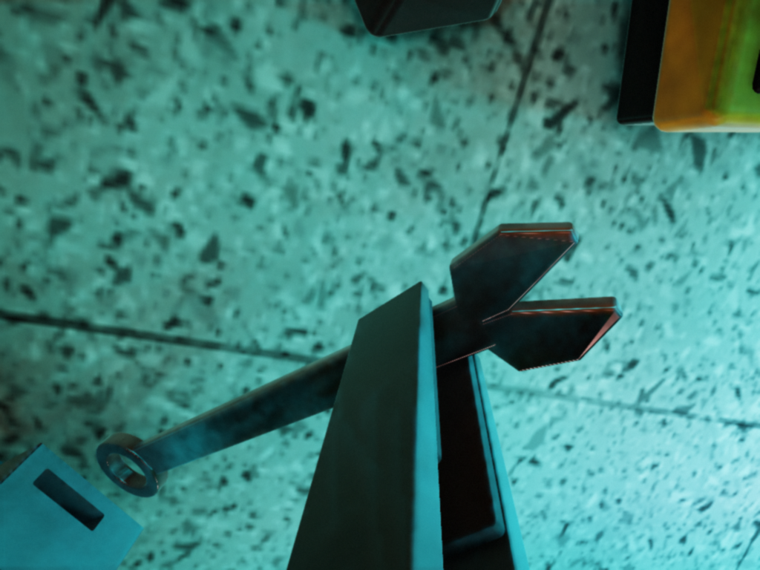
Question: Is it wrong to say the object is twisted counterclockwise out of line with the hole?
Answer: Yes

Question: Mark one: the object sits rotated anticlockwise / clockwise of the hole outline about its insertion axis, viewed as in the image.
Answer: clockwise

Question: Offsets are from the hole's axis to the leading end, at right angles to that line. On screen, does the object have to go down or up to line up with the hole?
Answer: Down

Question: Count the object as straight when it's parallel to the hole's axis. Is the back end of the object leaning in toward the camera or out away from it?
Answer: toward

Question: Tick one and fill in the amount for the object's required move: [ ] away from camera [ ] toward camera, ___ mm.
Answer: Toward camera, 16.9 mm

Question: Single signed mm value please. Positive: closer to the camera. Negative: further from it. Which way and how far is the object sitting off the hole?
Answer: -16.9

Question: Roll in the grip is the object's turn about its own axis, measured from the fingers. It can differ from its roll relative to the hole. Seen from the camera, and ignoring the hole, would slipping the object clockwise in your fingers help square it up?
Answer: No

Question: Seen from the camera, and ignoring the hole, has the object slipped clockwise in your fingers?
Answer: Yes

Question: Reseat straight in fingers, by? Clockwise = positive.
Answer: -6°
